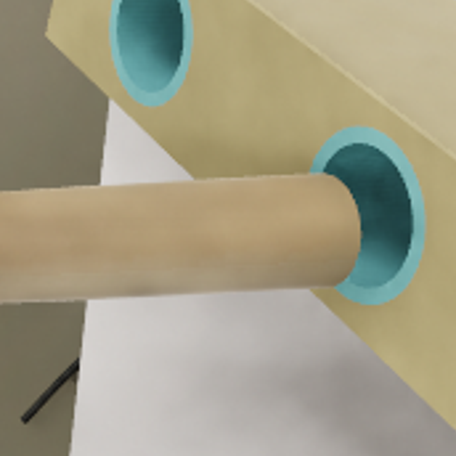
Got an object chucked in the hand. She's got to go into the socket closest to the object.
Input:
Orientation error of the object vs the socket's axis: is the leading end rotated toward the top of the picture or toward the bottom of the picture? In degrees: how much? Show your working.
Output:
Leading end at (322, 230)
30 mm back along its center line: (122, 241)
If it were straight, that would be at (121, 252)
The difference has a component of 11.3 px toward the top of the picture
At about 8.28 px/mm, that's 11.3 / 8.28 = 1.4 mm
Its rear end leans asin(1.4 / 30) = 3° that way, so its leading end points toward the bottom of the picture
=> 3° down
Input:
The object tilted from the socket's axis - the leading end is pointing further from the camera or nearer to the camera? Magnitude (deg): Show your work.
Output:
Leading end at (322, 230)
30 mm back along its center line: (122, 241)
If it were straight, that would be at (121, 252)
The difference has a component of 1.4 px nearer to the camera
At about 4.38 px/mm, that's 1.4 / 4.38 = 0.3 mm
Its rear end leans asin(0.3 / 30) = 1° that way, so its leading end points further from the camera
=> 1° further
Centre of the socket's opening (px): (362, 215)
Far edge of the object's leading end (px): (286, 234)
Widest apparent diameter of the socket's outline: 146 px
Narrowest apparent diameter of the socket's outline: 97 px
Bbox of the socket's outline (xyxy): [315, 143, 412, 288]
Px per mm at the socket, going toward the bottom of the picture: 7.8
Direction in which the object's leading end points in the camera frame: [0.92, -0.04, 0.40]
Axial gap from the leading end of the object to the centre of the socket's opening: 5.6 mm
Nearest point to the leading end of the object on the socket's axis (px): (326, 219)
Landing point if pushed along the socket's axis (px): (357, 226)
